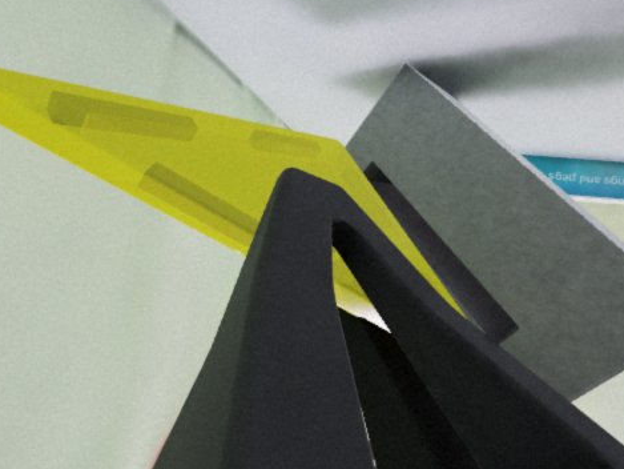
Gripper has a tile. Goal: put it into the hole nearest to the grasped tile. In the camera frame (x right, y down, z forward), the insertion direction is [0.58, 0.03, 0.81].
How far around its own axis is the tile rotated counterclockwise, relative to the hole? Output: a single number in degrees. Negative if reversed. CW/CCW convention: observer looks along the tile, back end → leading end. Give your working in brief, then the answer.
Across its leading end, its midline runs from (334, 146) to (493, 374)
Matched to the hole, that would run from (327, 155) to (507, 366)
So it's rolled about 6° clockwise
Answer: -6

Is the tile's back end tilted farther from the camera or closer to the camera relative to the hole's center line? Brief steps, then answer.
Leading end at (403, 245)
50 mm back along its center line: (237, 288)
If it were straight, that would be at (229, 270)
The difference has a component of 5.9 px closer to the camera
At about 4.15 px/mm, that's 5.9 / 4.15 = 1.4 mm
Its back end leans asin(1.4 / 50) = 2° that way, so its leading end points farther from the camera
Answer: closer

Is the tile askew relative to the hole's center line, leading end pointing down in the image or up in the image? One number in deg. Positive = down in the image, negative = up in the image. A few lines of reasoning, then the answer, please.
Leading end at (403, 245)
50 mm back along its center line: (237, 288)
If it were straight, that would be at (229, 270)
The difference has a component of 19.4 px down in the image
At about 7.18 px/mm, that's 19.4 / 7.18 = 2.7 mm
Its back end leans asin(2.7 / 50) = 3° that way, so its leading end points up in the image
Answer: -3

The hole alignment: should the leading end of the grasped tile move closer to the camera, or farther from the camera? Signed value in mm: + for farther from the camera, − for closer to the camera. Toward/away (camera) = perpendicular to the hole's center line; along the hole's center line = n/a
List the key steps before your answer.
Leading end at (403, 245), hole at (427, 242)
Gap along the axis ≈ 30.3 mm
Pushed straight in, it lands at (449, 238)
Its miss has a component of 22.3 px closer to the camera
Scale that way ≈ 2.74 px/mm
Offset = 22.3 / 2.74 = 8.1 mm
Answer: 8.1
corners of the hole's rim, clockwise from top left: (372, 160), (520, 328), (496, 346), (358, 178)
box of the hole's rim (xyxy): [358, 160, 520, 346]
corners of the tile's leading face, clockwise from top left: (339, 139), (503, 369), (484, 379), (328, 152)
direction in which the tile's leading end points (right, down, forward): [0.55, -0.02, 0.83]
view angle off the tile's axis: 29°
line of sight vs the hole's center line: 26°
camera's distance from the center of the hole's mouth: 12.2 cm
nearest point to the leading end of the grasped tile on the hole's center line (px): (377, 249)
